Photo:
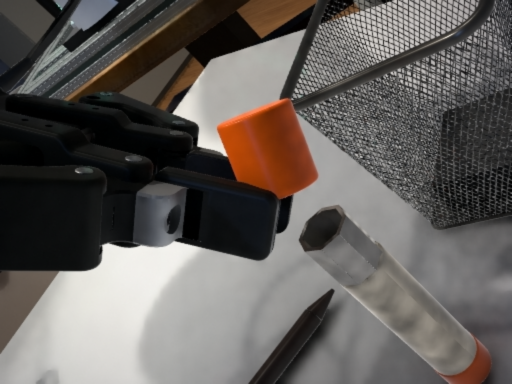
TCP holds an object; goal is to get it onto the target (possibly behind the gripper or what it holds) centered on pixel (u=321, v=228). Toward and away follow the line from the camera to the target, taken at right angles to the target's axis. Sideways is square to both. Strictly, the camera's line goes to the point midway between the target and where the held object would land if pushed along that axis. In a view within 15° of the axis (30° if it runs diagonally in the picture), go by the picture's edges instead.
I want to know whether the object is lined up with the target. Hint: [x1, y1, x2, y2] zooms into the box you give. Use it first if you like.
[160, 70, 370, 280]
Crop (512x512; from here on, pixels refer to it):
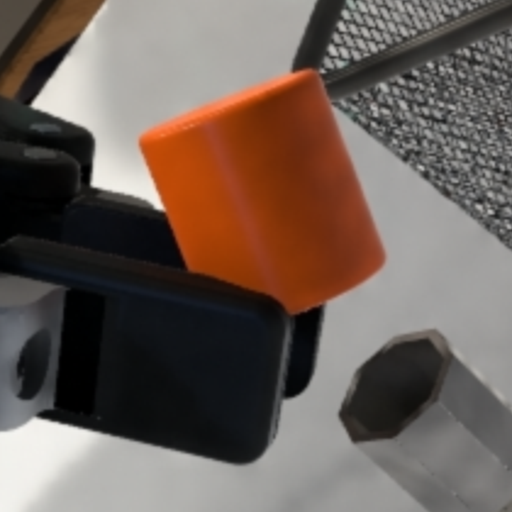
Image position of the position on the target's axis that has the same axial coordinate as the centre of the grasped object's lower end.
(300, 294)
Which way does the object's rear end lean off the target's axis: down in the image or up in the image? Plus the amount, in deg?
24° up
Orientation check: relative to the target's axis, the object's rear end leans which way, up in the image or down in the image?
up
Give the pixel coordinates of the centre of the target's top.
(394, 385)
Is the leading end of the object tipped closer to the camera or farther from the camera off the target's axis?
closer
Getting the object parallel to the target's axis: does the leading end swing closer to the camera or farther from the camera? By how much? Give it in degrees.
18° farther
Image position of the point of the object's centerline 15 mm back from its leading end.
(258, 186)
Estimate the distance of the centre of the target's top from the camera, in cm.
21.0 cm
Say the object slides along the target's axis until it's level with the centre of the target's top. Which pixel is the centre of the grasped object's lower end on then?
(393, 385)
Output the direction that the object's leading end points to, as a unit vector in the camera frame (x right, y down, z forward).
[0.36, 0.92, 0.17]
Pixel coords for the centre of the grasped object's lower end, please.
(299, 294)
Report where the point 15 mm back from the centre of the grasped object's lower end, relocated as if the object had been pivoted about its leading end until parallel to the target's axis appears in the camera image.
(224, 221)
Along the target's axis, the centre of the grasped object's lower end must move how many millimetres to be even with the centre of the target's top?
20.1 mm
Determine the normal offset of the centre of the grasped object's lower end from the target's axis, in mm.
0.1
